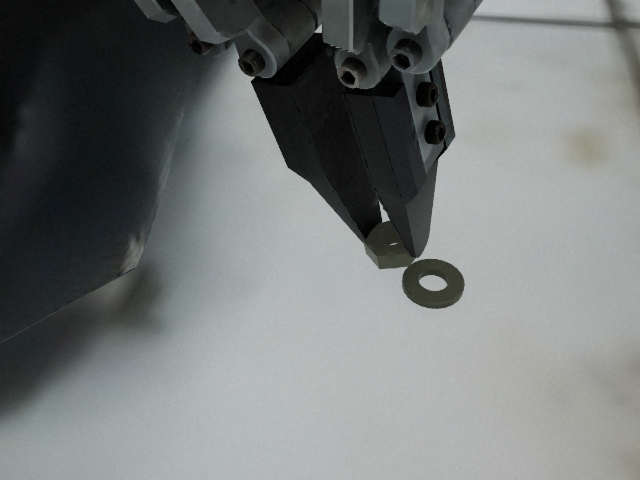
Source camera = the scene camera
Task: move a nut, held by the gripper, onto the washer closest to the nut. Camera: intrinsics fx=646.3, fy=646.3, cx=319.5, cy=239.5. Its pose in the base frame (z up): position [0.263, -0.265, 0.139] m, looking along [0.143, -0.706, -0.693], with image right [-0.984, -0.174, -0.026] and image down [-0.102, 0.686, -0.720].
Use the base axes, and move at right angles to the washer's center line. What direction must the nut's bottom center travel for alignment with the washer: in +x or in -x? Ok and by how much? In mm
11 mm -x
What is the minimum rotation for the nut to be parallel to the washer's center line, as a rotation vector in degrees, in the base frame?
[-2, -12, 0]
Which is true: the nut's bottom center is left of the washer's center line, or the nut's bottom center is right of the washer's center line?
left
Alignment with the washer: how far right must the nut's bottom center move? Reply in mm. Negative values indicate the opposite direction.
11
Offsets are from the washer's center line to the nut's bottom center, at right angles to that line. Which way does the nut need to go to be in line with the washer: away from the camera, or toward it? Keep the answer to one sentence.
It needs to go toward the camera.
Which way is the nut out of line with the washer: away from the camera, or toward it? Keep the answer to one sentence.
It is out of line away from the camera.
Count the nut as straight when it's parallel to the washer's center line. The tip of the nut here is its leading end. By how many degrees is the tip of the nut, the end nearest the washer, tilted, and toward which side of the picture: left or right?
12° to the right
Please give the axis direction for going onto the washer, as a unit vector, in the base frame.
[0.00, 0.00, -1.00]
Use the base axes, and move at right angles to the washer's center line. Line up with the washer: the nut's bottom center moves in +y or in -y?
+y
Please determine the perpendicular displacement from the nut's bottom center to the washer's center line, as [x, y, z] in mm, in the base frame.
[-11.3, 1.6, 0.0]
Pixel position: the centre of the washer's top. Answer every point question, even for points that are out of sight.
(433, 279)
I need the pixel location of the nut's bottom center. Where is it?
(395, 252)
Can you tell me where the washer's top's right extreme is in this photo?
(465, 283)
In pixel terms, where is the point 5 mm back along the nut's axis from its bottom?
(392, 239)
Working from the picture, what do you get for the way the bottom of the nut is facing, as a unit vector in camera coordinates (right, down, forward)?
[0.23, 0.75, 0.63]
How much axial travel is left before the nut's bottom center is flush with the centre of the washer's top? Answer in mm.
8 mm
